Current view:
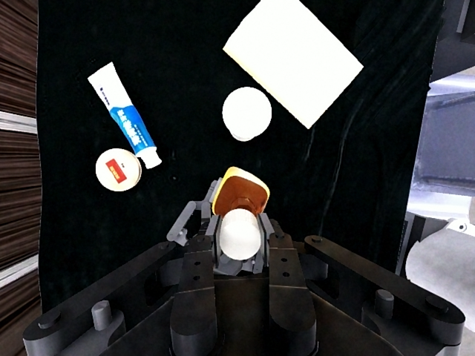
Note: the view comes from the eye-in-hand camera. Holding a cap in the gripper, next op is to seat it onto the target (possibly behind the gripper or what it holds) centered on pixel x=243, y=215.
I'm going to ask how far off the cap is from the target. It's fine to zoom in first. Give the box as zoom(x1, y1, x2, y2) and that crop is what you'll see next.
zoom(180, 180, 280, 280)
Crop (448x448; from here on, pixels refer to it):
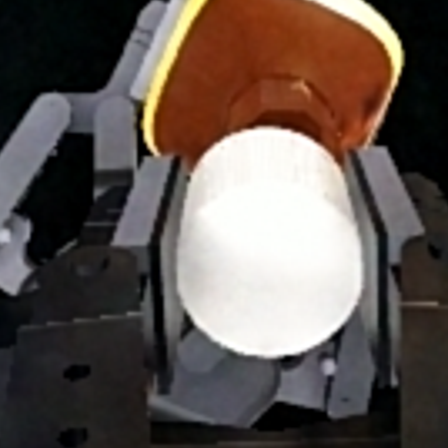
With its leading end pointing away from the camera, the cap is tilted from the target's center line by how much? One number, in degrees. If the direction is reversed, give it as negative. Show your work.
Leading end at (266, 205)
20 mm back along its center line: (269, 257)
If it were straight, that would be at (270, 248)
The difference has a component of 8.4 px farther from the camera
At about 6.14 px/mm, that's 8.4 / 6.14 = 1.4 mm
Its tail end leans asin(1.4 / 20) = 4° that way, so its leading end points closer to the camera
=> -4
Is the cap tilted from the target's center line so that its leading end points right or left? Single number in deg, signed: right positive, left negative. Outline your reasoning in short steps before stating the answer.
Leading end at (266, 205)
20 mm back along its center line: (269, 257)
If it were straight, that would be at (270, 248)
The difference has a component of 2.1 px left
At about 6.41 px/mm, that's 2.1 / 6.41 = 0.3 mm
Its tail end leans asin(0.3 / 20) = 1° that way, so its leading end points right
=> +1
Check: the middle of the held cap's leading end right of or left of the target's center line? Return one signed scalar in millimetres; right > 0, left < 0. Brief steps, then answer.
Leading end at (266, 205), target at (283, 158)
Gap along the axis ≈ 14.8 mm
Pushed straight on, it lands at (264, 179)
Its miss has a component of 21.4 px left
Scale that way ≈ 5.14 px/mm
Offset = 21.4 / 5.14 = 4.2 mm
=> -4.2
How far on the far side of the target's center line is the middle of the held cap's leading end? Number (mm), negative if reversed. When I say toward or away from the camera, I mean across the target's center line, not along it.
+3.7
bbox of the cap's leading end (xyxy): [185, 127, 347, 279]
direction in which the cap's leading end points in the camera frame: [-0.01, -0.17, 0.99]
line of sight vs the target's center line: 17 degrees
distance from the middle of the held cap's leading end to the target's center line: 5.6 mm
